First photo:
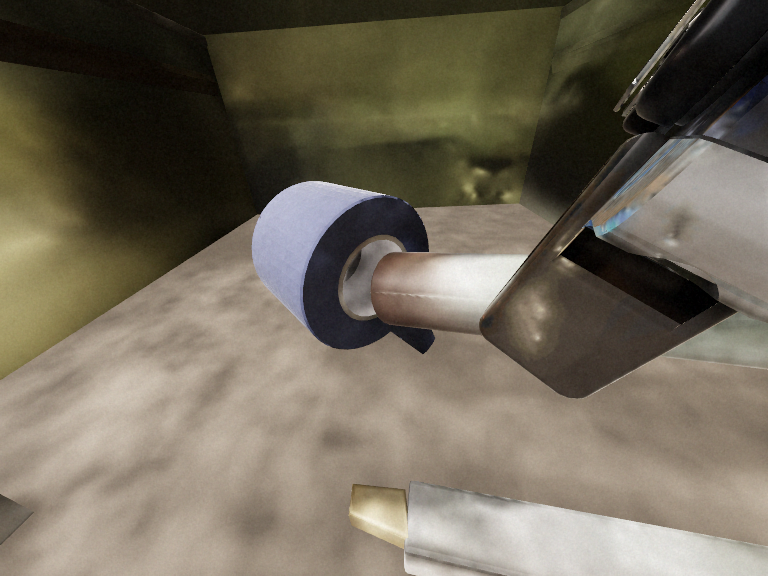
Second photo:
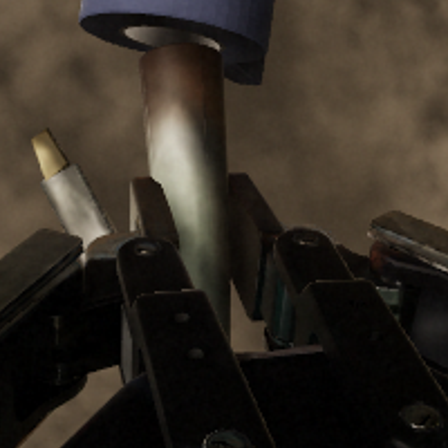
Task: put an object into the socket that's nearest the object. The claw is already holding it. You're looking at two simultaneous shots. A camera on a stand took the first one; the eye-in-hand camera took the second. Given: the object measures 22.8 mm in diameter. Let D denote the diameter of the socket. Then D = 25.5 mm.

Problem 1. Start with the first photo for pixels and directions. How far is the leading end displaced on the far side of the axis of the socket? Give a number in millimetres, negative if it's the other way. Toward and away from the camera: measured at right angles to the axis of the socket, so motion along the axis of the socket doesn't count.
4.0

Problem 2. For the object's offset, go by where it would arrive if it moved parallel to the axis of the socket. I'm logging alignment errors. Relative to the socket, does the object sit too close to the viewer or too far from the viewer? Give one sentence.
It sits too far from the viewer.

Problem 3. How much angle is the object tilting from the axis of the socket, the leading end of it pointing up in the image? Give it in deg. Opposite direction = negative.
-19

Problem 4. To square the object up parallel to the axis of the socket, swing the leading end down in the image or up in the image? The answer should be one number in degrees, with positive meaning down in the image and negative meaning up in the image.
-19
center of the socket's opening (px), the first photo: (377, 279)
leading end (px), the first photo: (394, 288)
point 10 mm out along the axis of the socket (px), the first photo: (399, 291)
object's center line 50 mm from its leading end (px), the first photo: (600, 304)
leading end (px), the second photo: (180, 60)
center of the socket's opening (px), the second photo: (172, 40)
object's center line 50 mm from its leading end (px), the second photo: (193, 249)
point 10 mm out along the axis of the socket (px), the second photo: (166, 77)
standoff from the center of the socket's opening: 4.5 mm
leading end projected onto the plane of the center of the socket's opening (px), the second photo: (182, 44)
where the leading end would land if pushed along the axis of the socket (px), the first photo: (384, 283)
